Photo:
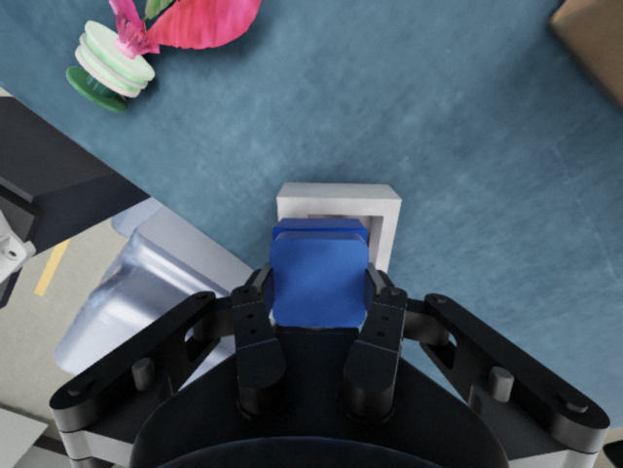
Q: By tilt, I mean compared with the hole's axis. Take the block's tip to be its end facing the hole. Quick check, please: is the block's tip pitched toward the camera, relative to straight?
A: No
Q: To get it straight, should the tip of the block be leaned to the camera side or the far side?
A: Lean it 14.0° to the camera side.
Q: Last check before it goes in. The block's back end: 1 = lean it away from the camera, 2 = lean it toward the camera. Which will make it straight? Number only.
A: 1
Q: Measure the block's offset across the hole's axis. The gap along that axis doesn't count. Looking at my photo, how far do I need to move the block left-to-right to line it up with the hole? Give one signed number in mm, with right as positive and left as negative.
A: +19.6 mm
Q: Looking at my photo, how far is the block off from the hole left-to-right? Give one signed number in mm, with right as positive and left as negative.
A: -19.6 mm
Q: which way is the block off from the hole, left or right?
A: left
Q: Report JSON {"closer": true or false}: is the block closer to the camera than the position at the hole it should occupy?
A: {"closer": true}
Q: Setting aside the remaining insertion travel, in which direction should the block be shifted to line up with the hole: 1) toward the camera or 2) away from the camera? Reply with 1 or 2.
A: 2
